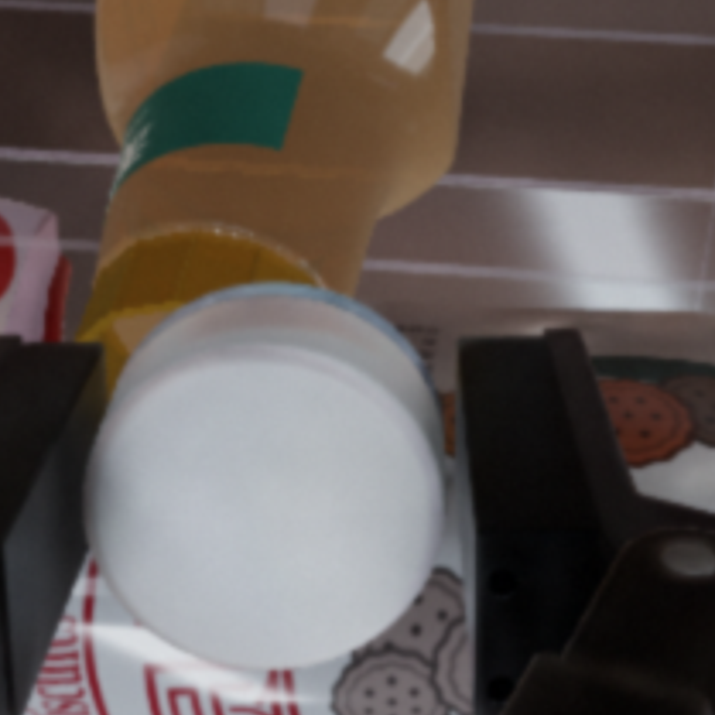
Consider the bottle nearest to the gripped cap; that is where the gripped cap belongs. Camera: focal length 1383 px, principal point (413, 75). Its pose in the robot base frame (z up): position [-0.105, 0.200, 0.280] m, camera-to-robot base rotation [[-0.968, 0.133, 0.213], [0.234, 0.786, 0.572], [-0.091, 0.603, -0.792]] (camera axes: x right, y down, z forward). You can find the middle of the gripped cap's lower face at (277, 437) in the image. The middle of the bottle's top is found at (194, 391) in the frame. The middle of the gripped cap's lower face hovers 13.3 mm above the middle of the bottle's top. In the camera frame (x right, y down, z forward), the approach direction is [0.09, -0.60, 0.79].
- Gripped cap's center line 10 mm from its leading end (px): (269, 482)
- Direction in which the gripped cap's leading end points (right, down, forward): [-0.02, -0.23, 0.97]
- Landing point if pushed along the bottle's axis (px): (295, 350)
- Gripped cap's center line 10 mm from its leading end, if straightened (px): (261, 511)
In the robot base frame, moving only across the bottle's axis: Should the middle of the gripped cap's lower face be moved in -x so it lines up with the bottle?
No
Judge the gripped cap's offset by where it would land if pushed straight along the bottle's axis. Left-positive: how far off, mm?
-11 mm
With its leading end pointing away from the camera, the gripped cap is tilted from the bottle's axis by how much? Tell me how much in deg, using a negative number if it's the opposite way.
25
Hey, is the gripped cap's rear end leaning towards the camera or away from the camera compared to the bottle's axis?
Towards
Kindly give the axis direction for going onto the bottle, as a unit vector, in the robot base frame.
[0.00, 0.00, -1.00]
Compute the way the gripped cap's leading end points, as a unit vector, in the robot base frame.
[0.19, 0.37, -0.91]
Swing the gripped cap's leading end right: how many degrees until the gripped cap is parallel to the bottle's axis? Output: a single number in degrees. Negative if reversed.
0
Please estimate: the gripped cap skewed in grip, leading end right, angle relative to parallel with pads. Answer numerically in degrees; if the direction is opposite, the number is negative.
0
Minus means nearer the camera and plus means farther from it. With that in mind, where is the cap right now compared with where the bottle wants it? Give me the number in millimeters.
-12 mm
